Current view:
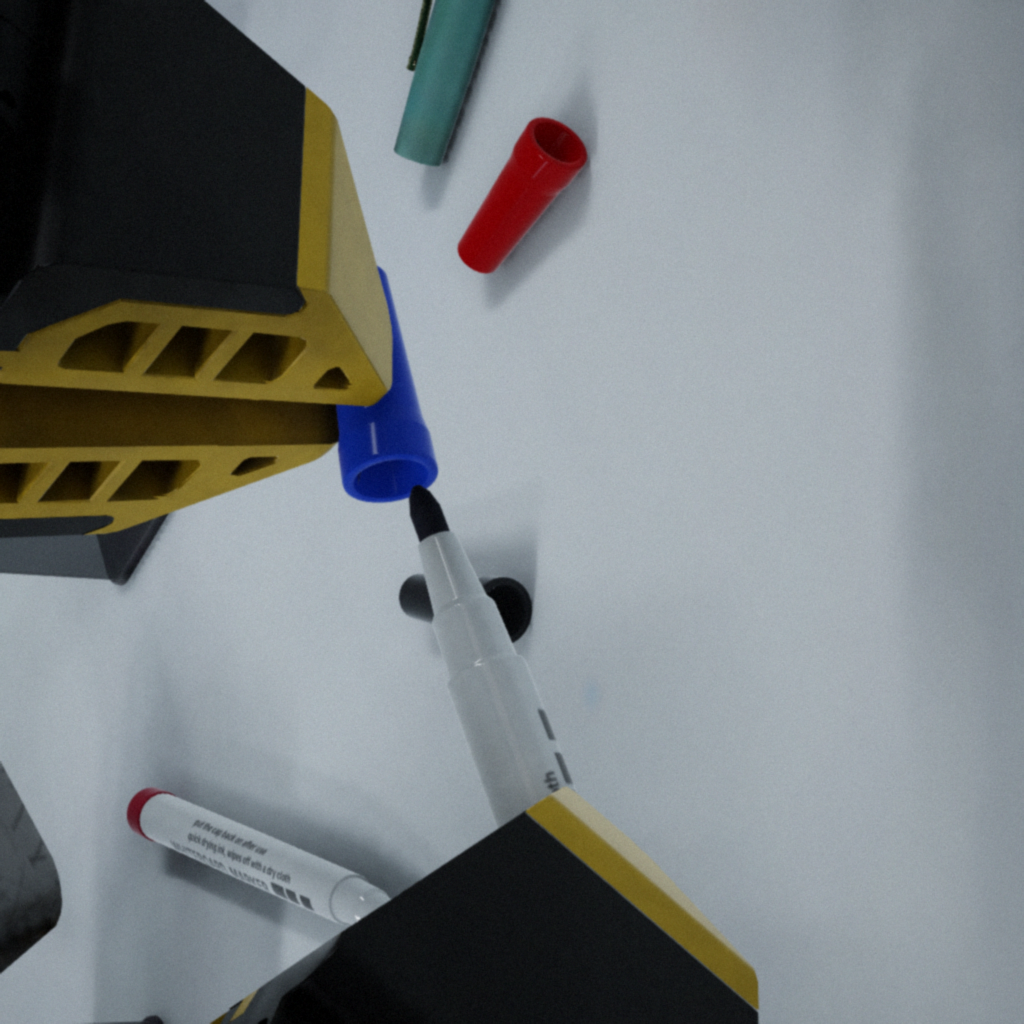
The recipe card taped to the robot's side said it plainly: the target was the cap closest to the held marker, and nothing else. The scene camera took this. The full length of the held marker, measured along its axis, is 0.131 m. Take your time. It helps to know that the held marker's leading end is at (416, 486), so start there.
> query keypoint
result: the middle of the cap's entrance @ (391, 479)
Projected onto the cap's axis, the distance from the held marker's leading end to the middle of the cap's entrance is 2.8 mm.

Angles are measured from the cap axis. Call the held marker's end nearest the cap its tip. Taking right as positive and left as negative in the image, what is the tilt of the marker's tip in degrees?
-9°
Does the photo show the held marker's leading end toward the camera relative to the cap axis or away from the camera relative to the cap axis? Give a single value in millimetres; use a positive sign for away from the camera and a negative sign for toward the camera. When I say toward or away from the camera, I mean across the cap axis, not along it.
-1.8
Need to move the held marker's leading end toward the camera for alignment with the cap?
No
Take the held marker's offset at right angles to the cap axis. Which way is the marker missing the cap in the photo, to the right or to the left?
It's missing it to the right.
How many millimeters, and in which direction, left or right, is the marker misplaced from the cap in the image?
3.3 mm, right
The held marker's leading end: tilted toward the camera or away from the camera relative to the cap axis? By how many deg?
Toward, 7°
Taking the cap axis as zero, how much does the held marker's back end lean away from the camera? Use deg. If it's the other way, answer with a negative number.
7
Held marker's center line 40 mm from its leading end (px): (512, 745)
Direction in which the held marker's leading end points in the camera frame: [-0.34, -0.88, 0.34]
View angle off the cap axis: 61°
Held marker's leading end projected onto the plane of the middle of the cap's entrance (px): (412, 469)
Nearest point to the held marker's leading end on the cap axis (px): (394, 496)
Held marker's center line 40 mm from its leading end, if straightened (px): (465, 746)
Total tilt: 12°
